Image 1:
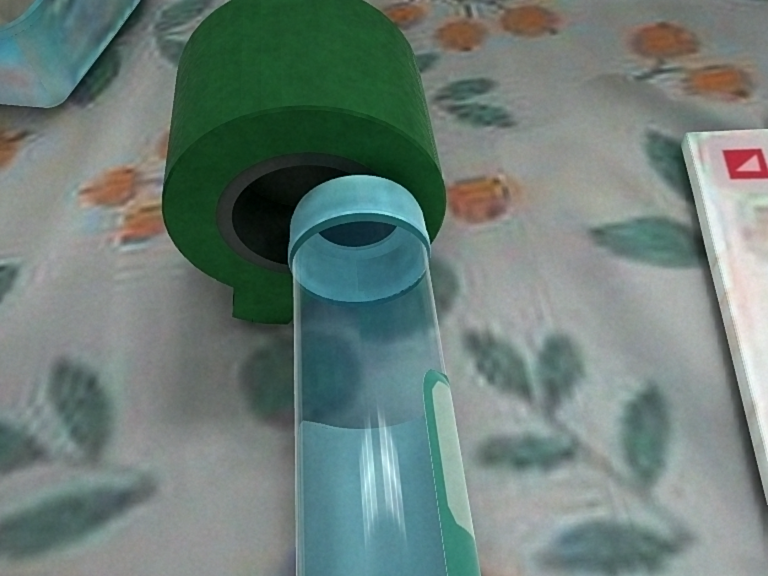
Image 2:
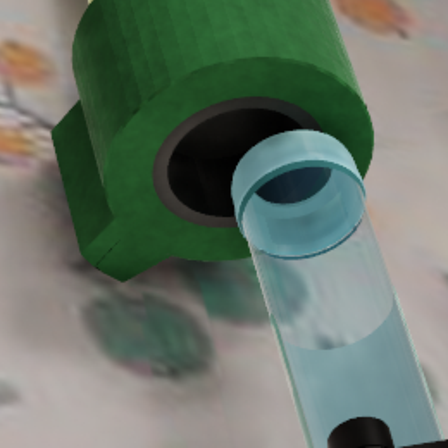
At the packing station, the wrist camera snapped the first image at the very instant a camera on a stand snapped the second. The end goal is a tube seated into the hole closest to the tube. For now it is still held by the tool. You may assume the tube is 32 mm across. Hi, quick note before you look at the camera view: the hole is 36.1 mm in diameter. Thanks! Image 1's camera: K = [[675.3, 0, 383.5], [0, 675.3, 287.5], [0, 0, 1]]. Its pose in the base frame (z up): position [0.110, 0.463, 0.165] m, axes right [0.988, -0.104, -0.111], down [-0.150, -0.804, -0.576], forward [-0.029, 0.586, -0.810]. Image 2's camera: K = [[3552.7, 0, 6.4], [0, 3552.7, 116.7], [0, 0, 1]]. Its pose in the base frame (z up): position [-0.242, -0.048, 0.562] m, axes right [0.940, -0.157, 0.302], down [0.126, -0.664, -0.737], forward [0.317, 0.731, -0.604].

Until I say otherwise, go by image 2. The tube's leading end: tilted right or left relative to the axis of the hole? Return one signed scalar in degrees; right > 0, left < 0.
0

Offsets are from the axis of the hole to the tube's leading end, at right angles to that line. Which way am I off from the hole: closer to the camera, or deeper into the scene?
Deeper into the scene.

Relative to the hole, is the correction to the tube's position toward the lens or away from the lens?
Toward the lens

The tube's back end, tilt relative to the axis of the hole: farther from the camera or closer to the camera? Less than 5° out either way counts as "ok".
ok
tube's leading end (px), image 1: (356, 218)
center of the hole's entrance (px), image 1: (308, 220)
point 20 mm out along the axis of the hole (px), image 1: (311, 286)
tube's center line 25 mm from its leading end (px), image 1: (364, 304)
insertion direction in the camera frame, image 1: [-0.10, -0.80, 0.59]
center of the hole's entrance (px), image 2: (239, 163)
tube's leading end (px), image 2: (291, 173)
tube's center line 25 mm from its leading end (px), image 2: (312, 242)
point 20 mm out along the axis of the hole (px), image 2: (256, 219)
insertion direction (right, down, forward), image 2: [-0.16, -0.66, 0.73]
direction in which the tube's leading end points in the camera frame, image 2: [-0.15, -0.65, 0.75]
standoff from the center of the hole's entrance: 4.1 mm
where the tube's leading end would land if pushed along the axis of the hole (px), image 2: (287, 162)
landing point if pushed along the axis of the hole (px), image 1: (355, 206)

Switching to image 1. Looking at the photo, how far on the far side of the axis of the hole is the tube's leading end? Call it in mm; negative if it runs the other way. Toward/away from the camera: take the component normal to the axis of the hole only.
-3.8

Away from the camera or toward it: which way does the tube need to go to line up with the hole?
away

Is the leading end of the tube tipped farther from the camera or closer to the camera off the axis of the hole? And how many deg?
1° farther
